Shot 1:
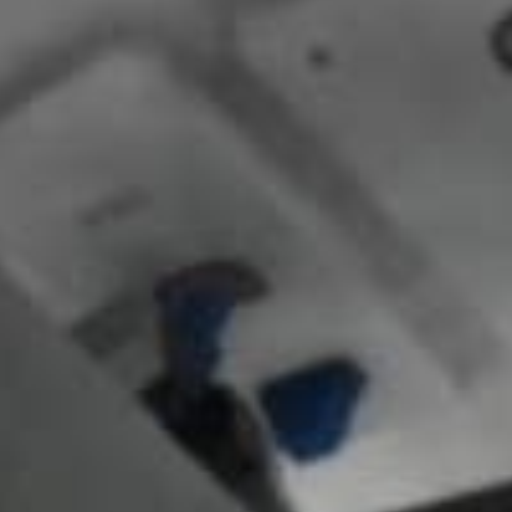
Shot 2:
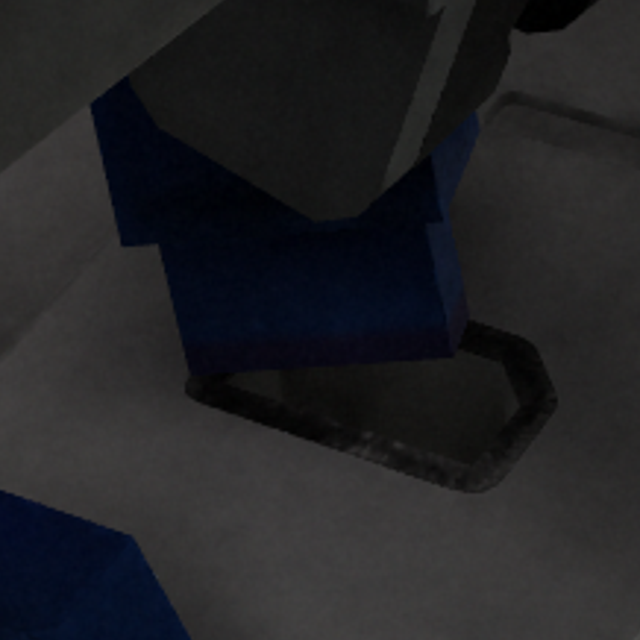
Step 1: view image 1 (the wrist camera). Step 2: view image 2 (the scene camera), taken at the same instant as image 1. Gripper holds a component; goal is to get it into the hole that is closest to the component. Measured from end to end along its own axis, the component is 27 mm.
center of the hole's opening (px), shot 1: (207, 291)
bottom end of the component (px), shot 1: (194, 308)
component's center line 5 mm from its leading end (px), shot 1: (185, 328)
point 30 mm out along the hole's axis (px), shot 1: (190, 423)
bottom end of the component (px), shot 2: (333, 337)
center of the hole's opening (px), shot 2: (383, 377)
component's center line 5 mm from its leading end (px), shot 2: (319, 271)
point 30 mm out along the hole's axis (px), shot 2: (343, 9)
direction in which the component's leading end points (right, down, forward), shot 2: [0.24, 0.82, 0.53]
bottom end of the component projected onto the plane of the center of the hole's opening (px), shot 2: (336, 366)
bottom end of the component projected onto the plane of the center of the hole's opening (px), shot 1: (195, 297)

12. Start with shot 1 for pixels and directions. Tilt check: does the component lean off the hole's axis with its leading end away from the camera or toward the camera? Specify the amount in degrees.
toward, 2°

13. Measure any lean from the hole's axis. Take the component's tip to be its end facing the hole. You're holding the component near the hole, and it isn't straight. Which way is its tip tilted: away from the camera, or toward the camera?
toward

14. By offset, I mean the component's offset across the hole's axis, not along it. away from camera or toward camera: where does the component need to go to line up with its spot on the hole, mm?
toward camera, 3 mm

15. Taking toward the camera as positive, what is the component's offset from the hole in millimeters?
-3 mm

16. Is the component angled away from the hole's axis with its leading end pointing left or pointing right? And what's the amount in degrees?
right, 14°

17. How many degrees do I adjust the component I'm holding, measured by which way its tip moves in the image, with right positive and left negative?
-14°

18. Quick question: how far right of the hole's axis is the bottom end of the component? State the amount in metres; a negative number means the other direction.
-0.002

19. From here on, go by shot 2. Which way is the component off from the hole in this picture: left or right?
left

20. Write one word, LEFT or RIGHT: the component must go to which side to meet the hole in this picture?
RIGHT
